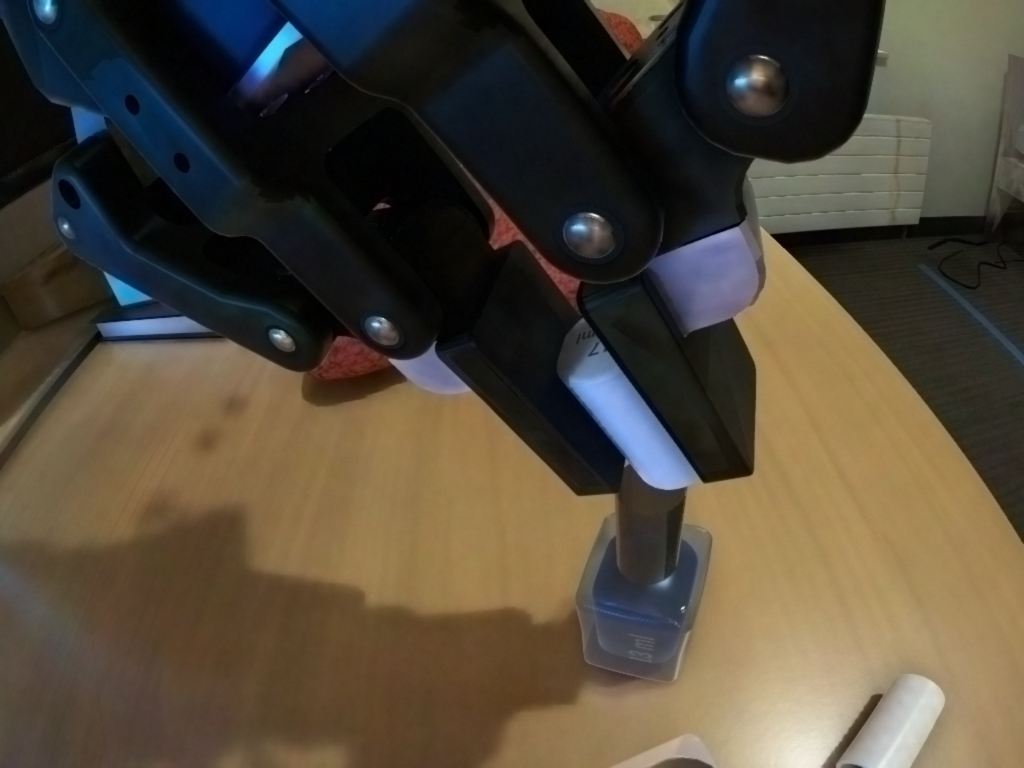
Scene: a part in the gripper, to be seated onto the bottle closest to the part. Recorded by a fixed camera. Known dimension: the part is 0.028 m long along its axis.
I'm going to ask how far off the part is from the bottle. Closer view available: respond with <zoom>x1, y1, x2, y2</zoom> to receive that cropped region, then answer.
<zoom>580, 400, 770, 590</zoom>
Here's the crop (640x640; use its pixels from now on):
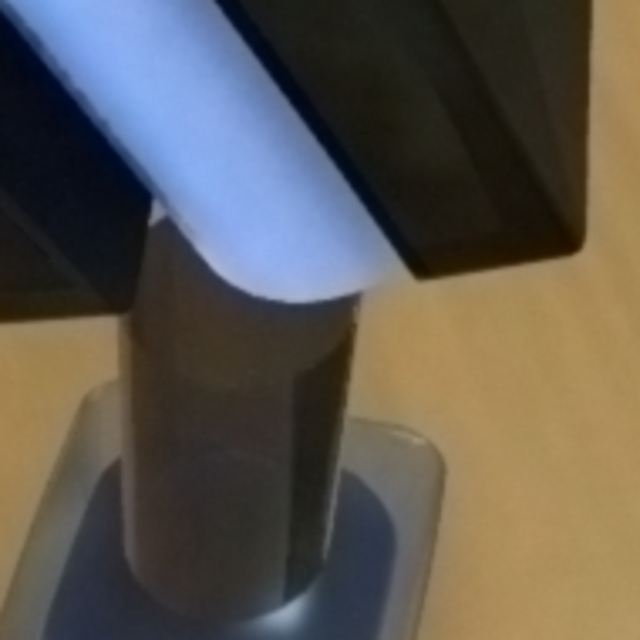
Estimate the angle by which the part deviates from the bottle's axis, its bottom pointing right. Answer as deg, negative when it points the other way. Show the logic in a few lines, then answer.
Bottom at (339, 157)
10 mm back along its center line: (258, 40)
If it were straight, that would be at (348, 10)
The difference has a component of 89.5 px left
At about 20.94 px/mm, that's 89.5 / 20.94 = 4.3 mm
Its tail end leans asin(4.3 / 10) = 25° that way, so its bottom points right
=> 25
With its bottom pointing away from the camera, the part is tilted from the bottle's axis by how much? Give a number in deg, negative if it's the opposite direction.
7
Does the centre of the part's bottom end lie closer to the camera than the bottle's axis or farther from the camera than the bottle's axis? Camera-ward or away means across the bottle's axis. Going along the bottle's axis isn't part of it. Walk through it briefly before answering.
Bottom at (339, 157), bottle at (237, 286)
Gap along the axis ≈ 7.0 mm
Pushed straight on, it lands at (331, 247)
Its miss has a component of 43.8 px farther from the camera
Scale that way ≈ 14.36 px/mm
Offset = 43.8 / 14.36 = 3.1 mm
=> farther
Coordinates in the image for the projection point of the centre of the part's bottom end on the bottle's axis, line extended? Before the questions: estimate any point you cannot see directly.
(240, 197)
